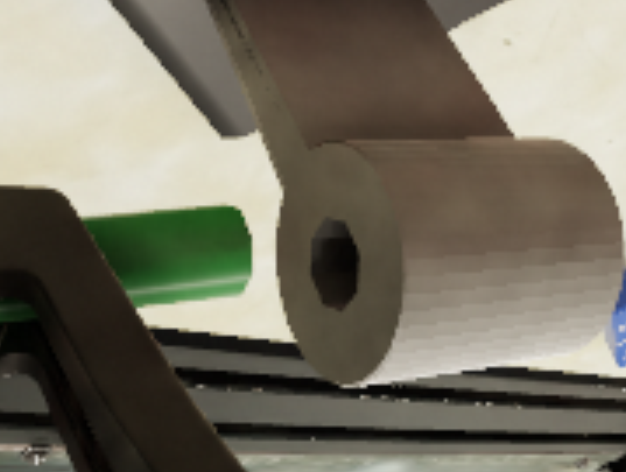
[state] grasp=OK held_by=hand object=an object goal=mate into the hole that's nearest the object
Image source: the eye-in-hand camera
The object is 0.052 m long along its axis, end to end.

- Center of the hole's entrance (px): [334, 264]
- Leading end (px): [238, 249]
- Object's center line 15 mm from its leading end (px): [132, 259]
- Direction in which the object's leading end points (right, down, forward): [0.97, -0.10, 0.24]
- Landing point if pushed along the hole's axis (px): [335, 242]
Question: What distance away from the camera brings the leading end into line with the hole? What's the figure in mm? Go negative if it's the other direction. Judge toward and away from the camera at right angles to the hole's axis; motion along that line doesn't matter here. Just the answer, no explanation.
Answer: 1
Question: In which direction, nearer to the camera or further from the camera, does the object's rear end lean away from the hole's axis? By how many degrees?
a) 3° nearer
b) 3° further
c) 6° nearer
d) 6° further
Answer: d
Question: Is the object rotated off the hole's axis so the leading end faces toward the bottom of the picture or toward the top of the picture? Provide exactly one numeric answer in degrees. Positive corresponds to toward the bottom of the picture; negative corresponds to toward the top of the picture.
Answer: -1
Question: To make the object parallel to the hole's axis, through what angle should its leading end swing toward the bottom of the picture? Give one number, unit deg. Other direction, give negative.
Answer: 1
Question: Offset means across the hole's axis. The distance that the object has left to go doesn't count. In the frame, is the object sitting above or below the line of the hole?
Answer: Above
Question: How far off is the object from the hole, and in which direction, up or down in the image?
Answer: 3 mm up
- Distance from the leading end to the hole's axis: 3 mm
